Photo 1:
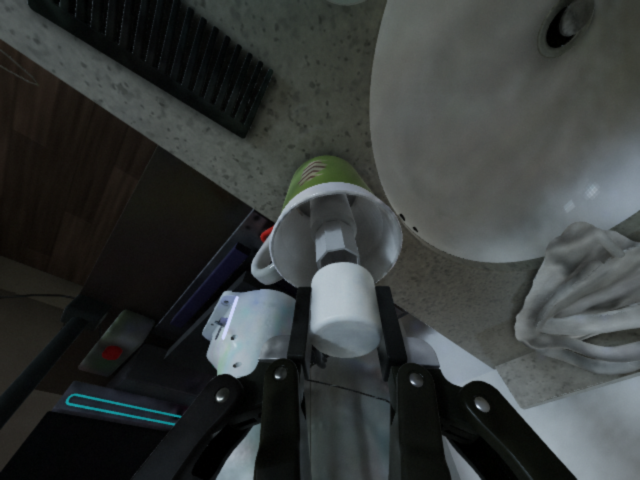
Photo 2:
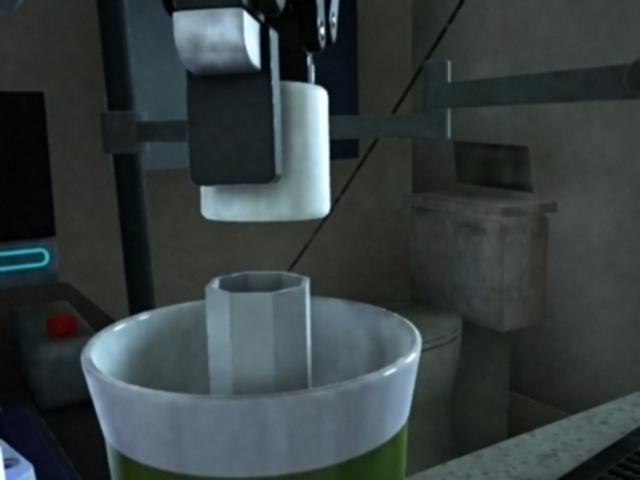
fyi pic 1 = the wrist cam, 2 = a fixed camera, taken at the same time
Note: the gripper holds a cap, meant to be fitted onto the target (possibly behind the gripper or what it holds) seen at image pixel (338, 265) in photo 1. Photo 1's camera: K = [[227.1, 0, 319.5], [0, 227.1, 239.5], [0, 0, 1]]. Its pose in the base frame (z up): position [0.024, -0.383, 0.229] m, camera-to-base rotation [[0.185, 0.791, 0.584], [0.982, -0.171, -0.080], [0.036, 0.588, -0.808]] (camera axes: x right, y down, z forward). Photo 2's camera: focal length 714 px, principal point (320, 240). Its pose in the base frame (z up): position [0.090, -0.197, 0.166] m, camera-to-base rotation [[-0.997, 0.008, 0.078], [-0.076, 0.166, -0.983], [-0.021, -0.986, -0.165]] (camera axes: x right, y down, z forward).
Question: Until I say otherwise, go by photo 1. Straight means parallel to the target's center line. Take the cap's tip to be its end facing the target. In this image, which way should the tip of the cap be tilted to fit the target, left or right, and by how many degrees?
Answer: Left, 4 degrees
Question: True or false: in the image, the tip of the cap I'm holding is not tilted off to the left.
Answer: True
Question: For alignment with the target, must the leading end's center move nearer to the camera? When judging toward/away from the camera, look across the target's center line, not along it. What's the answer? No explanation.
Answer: no
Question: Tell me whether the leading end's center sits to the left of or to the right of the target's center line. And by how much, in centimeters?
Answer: 0.04 cm right
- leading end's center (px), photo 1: (342, 283)
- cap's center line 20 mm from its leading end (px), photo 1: (343, 313)
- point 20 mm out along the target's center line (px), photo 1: (342, 289)
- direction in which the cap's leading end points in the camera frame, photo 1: [0.04, -0.59, 0.80]
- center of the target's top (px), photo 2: (257, 282)
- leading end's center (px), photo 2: (265, 217)
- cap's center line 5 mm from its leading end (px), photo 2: (265, 198)
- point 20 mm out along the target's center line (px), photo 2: (255, 209)
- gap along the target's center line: 1.78 cm
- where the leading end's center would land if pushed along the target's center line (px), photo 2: (268, 282)
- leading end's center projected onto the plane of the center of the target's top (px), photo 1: (338, 261)
